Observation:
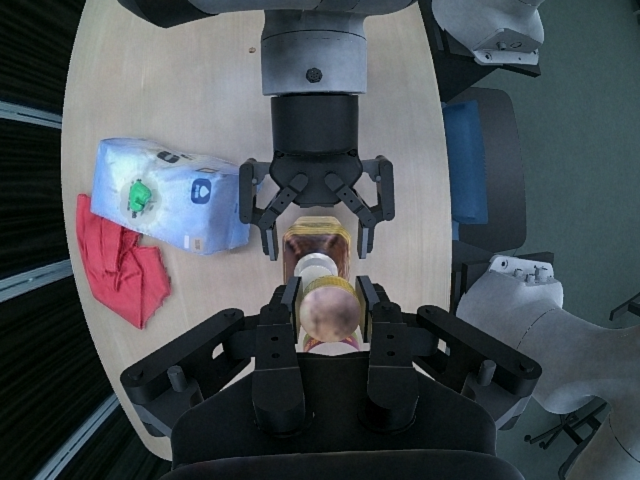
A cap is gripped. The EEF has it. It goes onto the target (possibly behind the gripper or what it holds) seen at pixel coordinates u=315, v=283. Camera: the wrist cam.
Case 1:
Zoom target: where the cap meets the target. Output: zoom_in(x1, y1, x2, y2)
zoom_in(290, 250, 390, 350)
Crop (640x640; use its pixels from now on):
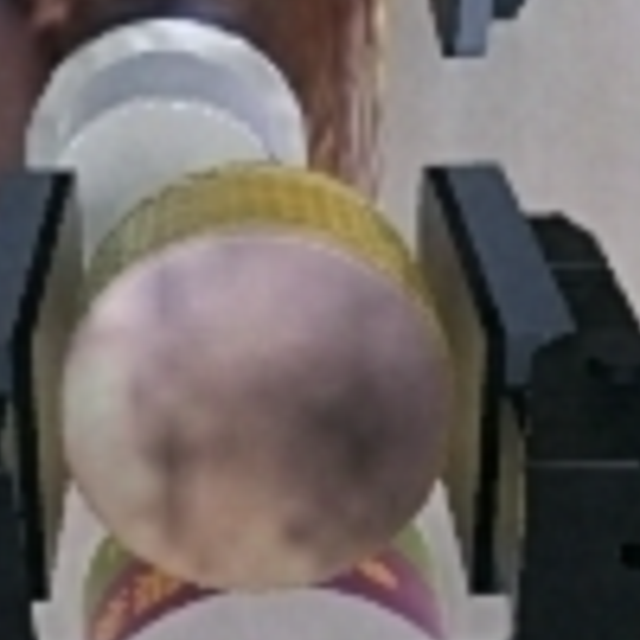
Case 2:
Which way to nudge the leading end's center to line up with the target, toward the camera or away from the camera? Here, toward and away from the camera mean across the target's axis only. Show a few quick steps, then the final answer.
Leading end at (252,336), target at (165,216)
Gap along the axis ≈ 23.5 mm
Pushed straight on, it lands at (243,250)
Its miss has a component of 36.4 px away from the camera
Scale that way ≈ 9.26 px/mm
Offset = 36.4 / 9.26 = 3.9 mm
=> toward
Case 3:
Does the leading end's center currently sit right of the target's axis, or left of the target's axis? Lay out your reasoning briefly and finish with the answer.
Leading end at (252,336), target at (165,216)
Gap along the axis ≈ 23.5 mm
Pushed straight on, it lands at (243,250)
Its miss has a component of 76.8 px right
Scale that way ≈ 9.83 px/mm
Offset = 76.8 / 9.83 = 7.8 mm
=> right
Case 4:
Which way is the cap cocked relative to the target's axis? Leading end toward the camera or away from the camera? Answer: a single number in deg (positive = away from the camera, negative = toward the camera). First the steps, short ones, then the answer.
Leading end at (252,336)
20 mm back along its center line: (256,407)
If it were straight, that would be at (262,430)
The difference has a component of 22.5 px toward the camera
At about 11.41 px/mm, that's 22.5 / 11.41 = 2.0 mm
Its rear end leans asin(2.0 / 20) = 6° that way, so its leading end points away from the camera
=> 6
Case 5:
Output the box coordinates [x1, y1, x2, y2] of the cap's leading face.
[73, 161, 430, 501]
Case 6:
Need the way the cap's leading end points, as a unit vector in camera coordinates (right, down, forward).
[0.02, -0.06, 1.00]
